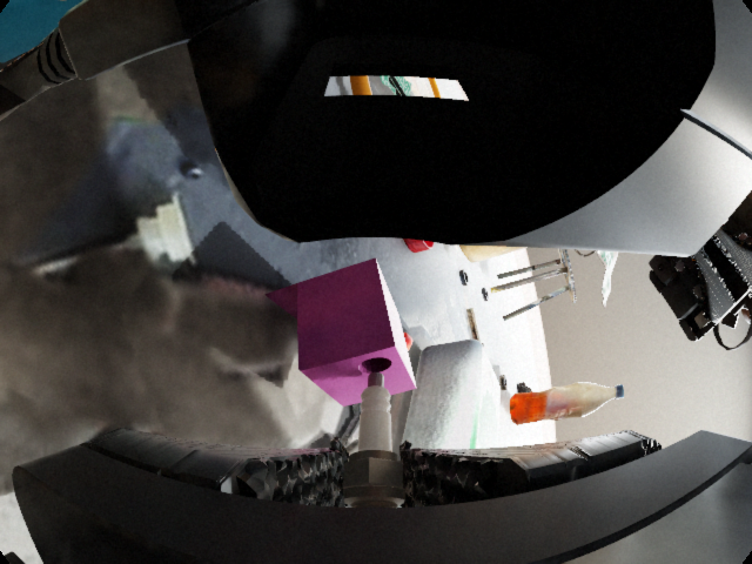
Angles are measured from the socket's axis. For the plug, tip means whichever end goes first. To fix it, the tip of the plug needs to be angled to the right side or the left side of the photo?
It needs to be angled to the left side.
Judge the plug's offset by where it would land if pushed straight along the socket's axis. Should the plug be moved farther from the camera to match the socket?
No
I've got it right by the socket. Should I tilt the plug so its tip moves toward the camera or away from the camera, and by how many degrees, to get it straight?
Tip toward the camera, 9°
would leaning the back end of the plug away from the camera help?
yes
